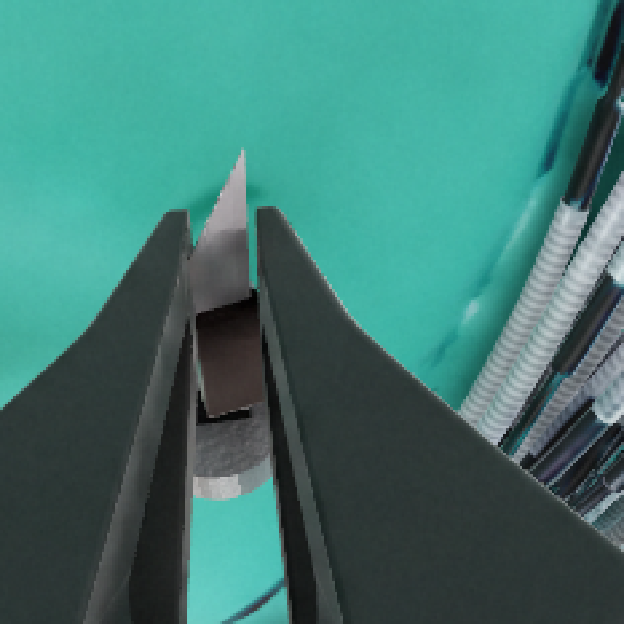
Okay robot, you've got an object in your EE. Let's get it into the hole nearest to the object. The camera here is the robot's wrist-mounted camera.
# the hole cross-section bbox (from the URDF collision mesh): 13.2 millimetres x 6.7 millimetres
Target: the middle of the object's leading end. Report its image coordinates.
(234, 403)
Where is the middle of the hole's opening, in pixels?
(213, 405)
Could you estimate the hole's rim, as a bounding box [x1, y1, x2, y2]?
[173, 383, 253, 427]
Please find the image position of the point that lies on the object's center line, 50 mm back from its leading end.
(219, 231)
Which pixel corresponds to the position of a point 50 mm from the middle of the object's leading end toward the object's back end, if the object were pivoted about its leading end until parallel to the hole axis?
(220, 259)
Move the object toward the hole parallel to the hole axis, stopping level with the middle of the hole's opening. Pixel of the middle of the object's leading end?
(234, 404)
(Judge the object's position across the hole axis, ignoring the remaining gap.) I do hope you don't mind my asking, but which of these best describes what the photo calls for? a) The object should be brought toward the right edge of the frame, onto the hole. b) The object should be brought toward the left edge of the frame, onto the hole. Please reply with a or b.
b
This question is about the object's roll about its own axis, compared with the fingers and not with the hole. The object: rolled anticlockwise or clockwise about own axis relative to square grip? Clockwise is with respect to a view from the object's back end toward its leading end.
Anticlockwise
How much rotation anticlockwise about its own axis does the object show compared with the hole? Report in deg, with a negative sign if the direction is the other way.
11
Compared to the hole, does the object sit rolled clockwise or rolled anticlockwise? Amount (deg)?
Anticlockwise, 11 deg
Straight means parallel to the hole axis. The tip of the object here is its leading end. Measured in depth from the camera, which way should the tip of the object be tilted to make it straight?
Away from the camera
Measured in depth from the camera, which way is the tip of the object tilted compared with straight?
Toward the camera
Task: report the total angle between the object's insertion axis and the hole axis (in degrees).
5 deg
